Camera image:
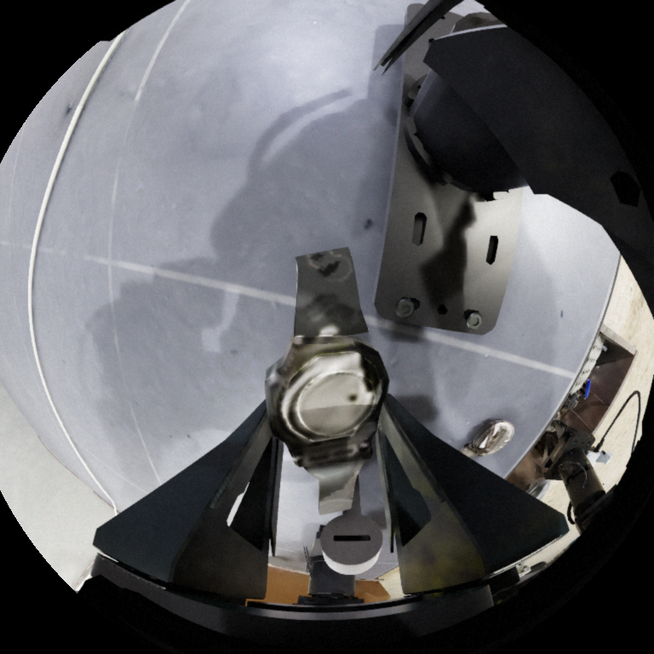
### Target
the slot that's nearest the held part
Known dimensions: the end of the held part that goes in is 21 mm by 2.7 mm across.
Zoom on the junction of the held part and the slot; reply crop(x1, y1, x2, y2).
crop(270, 410, 430, 570)
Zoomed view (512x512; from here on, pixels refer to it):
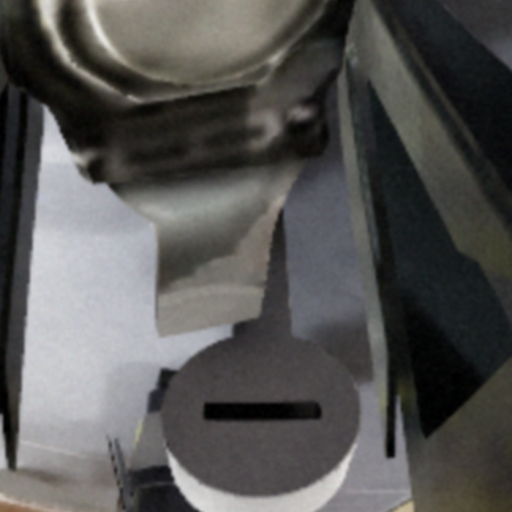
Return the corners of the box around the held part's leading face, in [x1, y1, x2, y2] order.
[156, 308, 260, 340]
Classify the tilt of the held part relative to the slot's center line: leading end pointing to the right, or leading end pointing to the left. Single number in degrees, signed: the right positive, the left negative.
-0.3
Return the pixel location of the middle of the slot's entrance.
(261, 411)
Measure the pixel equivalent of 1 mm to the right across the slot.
5.3
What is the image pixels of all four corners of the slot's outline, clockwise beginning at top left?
(202, 401), (320, 400), (321, 419), (201, 420)
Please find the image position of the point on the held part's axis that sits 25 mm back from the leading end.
(204, 264)
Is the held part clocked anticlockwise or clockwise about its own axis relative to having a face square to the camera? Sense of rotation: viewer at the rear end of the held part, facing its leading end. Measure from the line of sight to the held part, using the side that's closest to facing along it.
anticlockwise
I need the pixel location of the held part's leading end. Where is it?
(208, 325)
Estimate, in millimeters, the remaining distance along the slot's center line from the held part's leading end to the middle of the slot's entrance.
7.3 mm
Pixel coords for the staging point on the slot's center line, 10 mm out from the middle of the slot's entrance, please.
(262, 393)
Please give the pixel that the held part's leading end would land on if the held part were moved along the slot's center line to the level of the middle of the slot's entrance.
(210, 340)
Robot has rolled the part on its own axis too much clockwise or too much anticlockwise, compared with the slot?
anticlockwise
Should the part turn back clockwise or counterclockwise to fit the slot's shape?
clockwise
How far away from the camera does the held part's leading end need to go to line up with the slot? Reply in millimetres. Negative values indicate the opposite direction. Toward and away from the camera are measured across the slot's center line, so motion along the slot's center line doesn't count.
-17.3
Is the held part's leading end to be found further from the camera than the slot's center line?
yes
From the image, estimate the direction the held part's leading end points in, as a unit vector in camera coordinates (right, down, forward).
[0.05, 0.93, 0.35]
